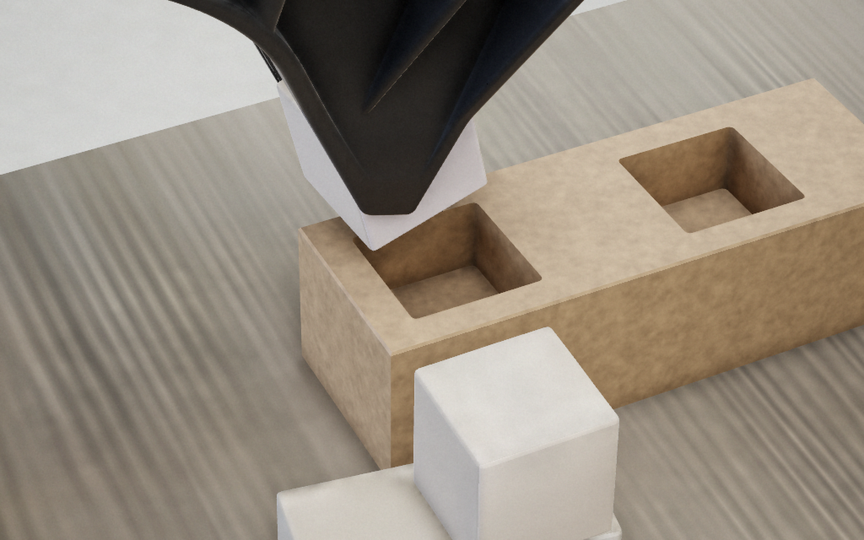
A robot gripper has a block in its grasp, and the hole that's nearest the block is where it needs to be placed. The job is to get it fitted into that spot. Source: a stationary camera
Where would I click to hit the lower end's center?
(394, 179)
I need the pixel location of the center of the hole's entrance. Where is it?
(446, 258)
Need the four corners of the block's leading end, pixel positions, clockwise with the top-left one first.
(302, 174), (416, 107), (489, 183), (371, 254)
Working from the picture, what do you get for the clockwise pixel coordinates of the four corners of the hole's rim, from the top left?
(350, 238), (477, 200), (543, 279), (412, 320)
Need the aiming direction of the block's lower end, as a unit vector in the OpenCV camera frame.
[0.17, 0.63, 0.76]
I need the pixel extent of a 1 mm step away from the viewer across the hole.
3.0
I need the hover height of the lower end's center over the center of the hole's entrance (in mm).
8.4
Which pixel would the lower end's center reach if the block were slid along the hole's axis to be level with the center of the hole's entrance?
(394, 210)
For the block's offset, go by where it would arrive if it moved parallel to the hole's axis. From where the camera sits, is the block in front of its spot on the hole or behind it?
behind
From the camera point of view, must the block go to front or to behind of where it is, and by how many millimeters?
To front, 16.5 mm
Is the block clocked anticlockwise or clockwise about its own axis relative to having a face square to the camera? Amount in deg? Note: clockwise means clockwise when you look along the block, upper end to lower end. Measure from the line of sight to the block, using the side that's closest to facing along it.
21° anticlockwise
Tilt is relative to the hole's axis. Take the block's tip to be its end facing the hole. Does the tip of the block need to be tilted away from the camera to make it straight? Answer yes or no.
no
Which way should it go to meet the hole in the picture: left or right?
Right
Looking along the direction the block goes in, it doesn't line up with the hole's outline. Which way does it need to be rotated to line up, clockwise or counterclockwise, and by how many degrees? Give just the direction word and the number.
clockwise 5
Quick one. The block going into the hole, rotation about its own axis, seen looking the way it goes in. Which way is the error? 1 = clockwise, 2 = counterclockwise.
2
